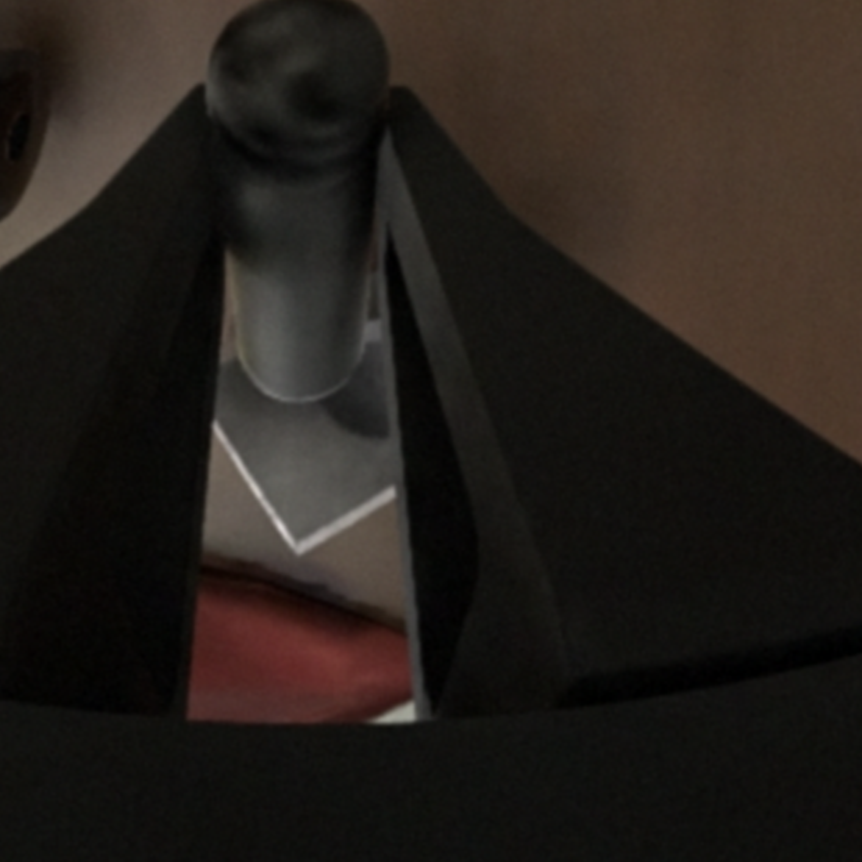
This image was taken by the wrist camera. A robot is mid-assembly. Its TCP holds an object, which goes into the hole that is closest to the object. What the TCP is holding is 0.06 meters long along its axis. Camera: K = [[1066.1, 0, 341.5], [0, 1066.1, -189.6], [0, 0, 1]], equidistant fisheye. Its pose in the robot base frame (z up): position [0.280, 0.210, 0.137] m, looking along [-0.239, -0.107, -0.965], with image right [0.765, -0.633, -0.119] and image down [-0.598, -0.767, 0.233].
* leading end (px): [299, 359]
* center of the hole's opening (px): [381, 378]
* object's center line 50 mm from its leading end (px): [293, 111]
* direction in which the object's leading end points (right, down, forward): [-0.02, 0.85, 0.52]
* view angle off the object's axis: 29°

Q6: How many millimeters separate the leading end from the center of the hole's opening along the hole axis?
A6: Unclear when looking along the axis: roughly 0 to 11 mm. A side view would help.
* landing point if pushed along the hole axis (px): [300, 365]
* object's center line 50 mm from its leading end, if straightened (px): [288, 228]
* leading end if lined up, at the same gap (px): [382, 372]

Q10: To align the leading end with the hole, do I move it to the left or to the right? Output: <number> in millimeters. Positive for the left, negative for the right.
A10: -10.8

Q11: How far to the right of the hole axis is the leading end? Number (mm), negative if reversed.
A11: -10.8

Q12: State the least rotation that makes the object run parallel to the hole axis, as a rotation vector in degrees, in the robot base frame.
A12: [11, -10, -2]

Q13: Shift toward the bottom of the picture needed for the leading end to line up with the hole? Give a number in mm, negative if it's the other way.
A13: 1.8

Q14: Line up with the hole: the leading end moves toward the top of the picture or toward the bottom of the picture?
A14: down

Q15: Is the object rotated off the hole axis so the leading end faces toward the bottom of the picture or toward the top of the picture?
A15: down

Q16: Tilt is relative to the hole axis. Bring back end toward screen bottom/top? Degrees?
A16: Toward screen bottom, 15°
